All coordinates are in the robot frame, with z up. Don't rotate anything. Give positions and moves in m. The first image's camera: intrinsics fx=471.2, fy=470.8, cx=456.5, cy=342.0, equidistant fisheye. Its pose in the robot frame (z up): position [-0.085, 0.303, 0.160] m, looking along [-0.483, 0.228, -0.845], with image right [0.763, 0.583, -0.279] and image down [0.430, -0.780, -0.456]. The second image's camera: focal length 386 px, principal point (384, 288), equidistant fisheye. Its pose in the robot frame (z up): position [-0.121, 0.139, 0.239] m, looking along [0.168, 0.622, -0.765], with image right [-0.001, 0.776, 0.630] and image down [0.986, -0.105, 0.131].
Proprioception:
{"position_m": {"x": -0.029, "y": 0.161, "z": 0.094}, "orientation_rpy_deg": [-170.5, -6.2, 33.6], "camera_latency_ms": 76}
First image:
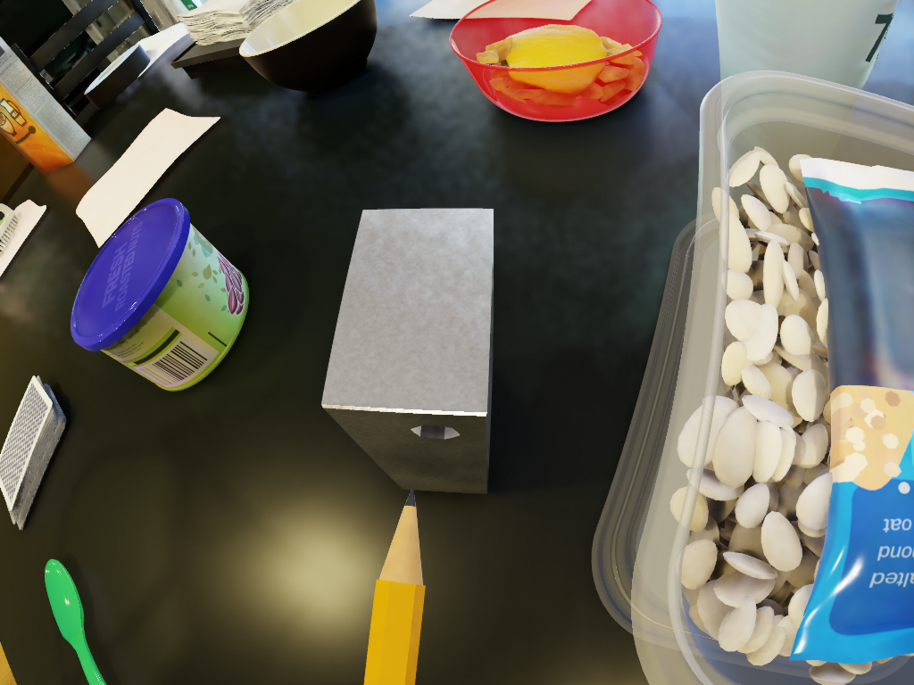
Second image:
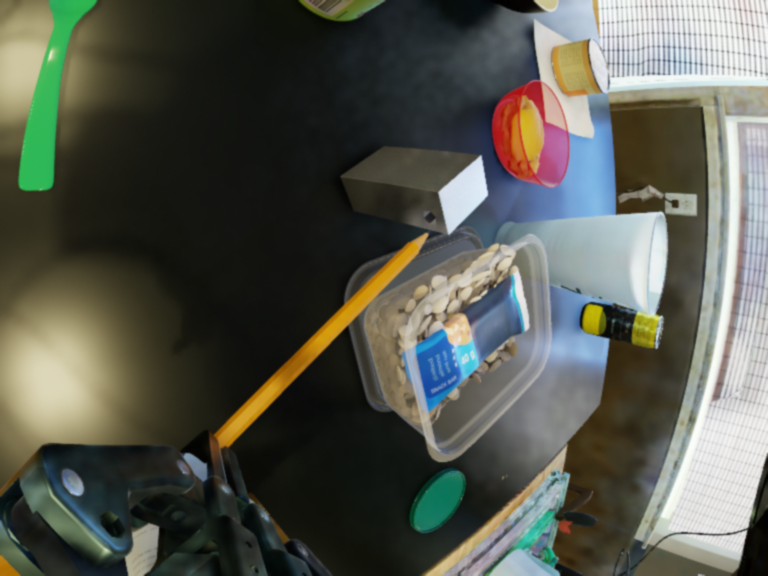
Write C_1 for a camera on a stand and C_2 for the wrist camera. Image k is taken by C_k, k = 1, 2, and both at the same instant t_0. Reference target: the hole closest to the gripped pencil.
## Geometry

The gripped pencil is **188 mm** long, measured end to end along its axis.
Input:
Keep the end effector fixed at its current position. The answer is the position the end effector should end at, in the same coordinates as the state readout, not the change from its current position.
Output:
{"x": -0.029, "y": 0.161, "z": 0.094}
